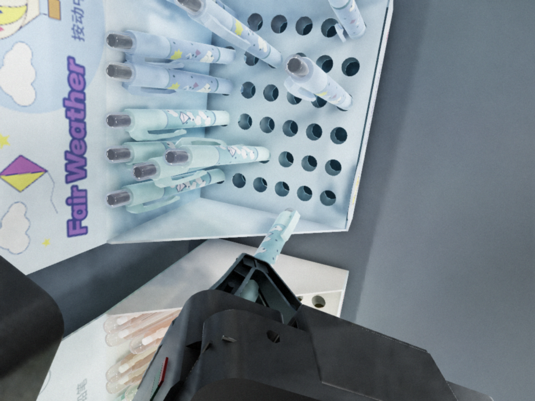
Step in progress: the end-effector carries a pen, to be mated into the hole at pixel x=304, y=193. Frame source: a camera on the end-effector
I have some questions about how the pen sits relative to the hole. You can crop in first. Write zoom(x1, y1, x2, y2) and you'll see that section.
zoom(260, 150, 360, 250)
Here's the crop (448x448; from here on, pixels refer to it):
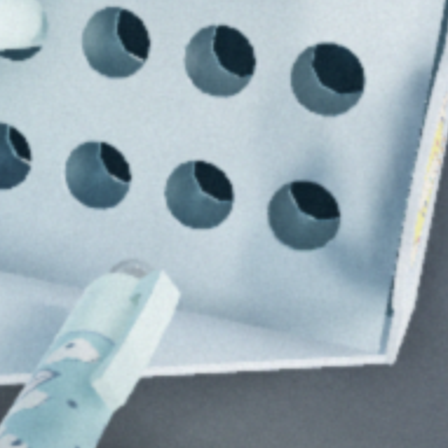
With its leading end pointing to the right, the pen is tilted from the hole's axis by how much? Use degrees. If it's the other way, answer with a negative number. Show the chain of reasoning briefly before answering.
Leading end at [135, 282]
50 mm back along its center line: [63, 409]
If it were straight, that would be at [30, 394]
The difference has a component of 32.7 px to the right
At about 7.82 px/mm, that's 32.7 / 7.82 = 4.2 mm
Its rear end leans asin(4.2 / 50) = 5° that way, so its leading end points to the left
Answer: -5
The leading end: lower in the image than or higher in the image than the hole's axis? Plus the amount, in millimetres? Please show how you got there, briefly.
Leading end at [135, 282], hole at [198, 195]
Gap along the axis ≈ 21.9 mm
Pushed straight in, it lands at [169, 245]
Its miss has a component of 51.5 px toward the bottom of the picture
Scale that way ≈ 5.95 px/mm
Offset = 51.5 / 5.95 = 8.7 mm
Answer: Lower, 8.7 mm
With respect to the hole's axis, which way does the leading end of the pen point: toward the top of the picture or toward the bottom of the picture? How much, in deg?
Up, 2°
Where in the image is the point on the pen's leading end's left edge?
[107, 280]
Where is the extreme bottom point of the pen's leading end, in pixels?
[135, 308]
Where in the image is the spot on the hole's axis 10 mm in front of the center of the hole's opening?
[183, 210]
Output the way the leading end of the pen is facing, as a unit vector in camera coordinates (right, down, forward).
[0.23, -0.28, 0.93]
